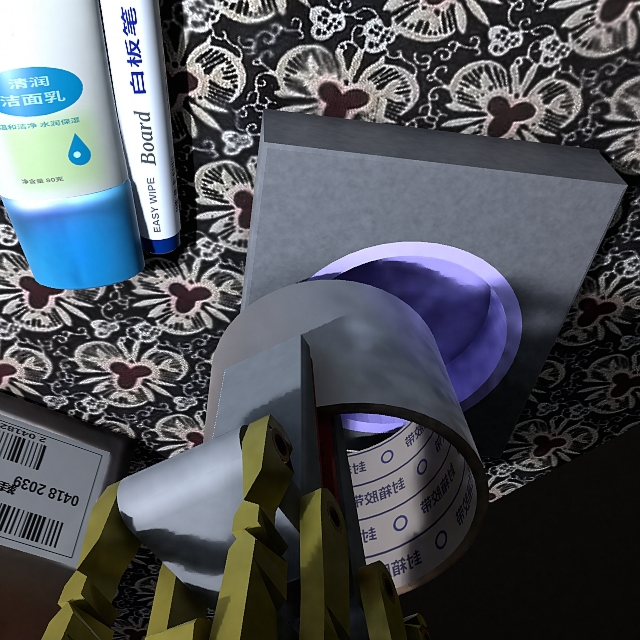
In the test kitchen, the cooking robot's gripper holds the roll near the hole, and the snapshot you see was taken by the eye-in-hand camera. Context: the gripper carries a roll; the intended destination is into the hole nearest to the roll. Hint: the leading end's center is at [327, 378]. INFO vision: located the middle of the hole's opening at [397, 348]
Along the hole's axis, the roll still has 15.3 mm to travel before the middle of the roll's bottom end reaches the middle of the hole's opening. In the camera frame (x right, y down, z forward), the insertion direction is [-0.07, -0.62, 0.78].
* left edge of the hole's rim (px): [289, 367]
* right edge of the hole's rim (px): [507, 328]
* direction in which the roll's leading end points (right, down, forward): [-0.06, -0.54, 0.84]
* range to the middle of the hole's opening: 25.9 cm
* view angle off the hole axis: 41.8 deg
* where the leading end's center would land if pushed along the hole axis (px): [323, 349]
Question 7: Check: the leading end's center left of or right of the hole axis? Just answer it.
left
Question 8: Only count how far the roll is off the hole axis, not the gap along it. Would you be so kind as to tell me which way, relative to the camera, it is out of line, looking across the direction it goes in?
Toward the camera
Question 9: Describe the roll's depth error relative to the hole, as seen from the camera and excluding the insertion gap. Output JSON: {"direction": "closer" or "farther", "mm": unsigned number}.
{"direction": "closer", "mm": 5.4}
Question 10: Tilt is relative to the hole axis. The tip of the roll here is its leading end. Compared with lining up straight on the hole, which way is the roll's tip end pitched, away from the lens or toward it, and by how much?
Away from the lens, 5.3°
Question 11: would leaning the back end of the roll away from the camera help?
yes
